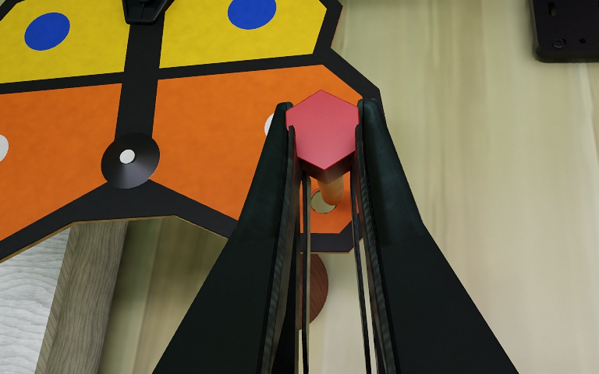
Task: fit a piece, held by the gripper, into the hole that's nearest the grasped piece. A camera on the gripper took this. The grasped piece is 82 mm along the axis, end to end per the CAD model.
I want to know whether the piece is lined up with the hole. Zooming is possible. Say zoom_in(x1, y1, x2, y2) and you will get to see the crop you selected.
zoom_in(270, 130, 370, 230)
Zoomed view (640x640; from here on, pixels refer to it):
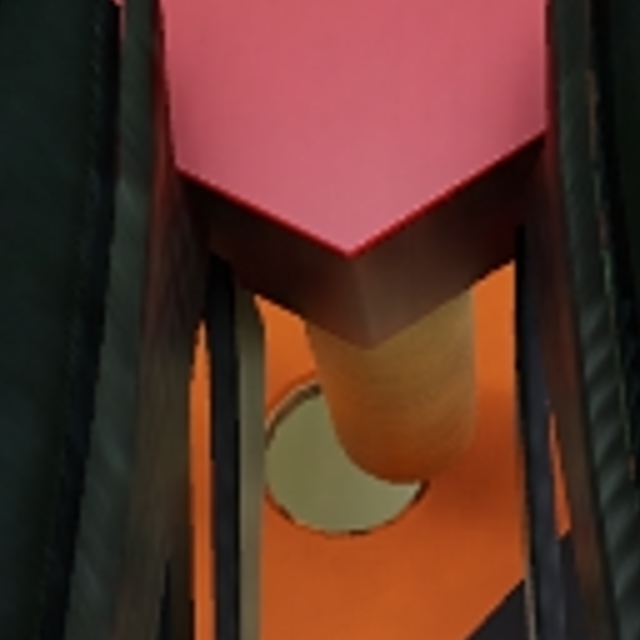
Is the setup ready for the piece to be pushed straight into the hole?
Not yet. Swing the piece's top 12.9 degrees away from the camera, pivoting on its bottom. Move the piece 3.8 mm left. Then push it straight in.
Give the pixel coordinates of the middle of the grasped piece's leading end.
[405, 417]
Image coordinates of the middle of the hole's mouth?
[343, 450]
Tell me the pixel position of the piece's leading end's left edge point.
[334, 430]
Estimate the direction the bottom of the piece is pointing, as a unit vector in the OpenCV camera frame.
[0.09, 0.18, 0.98]
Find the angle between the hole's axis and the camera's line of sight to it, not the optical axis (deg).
22.1
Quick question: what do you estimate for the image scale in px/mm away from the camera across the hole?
16.3
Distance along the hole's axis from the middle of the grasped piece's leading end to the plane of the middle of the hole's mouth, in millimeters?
3.7 mm
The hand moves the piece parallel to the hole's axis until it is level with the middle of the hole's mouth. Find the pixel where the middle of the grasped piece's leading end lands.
[409, 441]
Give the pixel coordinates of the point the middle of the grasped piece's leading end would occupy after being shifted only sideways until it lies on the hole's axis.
[338, 426]
